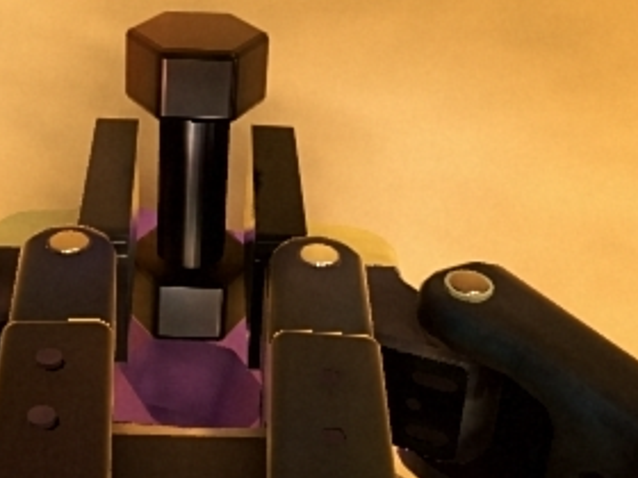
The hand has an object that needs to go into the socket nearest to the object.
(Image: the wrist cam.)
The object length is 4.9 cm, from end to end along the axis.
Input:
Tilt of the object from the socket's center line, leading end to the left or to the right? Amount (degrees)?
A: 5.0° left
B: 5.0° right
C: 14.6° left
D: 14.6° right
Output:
D
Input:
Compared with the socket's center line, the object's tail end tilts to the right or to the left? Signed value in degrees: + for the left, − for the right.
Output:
14.6
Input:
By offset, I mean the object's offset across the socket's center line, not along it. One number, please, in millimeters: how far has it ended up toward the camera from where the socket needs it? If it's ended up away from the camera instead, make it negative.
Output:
+2.0 mm
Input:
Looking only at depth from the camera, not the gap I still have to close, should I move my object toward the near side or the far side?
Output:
Toward the far side.
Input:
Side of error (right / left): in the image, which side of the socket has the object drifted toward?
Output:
Left
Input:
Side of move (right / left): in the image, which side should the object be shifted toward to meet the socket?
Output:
Right
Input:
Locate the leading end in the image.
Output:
(188, 313)
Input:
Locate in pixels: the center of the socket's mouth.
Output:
(196, 383)
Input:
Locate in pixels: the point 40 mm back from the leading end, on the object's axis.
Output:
(195, 87)
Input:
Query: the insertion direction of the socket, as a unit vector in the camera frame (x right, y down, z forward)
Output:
[-0.28, 0.87, 0.41]
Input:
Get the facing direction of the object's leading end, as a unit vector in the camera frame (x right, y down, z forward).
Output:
[-0.03, 0.92, 0.40]
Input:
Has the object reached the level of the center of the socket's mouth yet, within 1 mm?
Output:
No
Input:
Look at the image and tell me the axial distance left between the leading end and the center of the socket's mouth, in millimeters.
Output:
13.8 mm
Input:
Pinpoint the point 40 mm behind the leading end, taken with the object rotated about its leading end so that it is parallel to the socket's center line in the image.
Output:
(262, 100)
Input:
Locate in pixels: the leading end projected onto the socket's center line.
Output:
(219, 317)
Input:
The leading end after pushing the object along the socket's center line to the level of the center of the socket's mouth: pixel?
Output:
(165, 379)
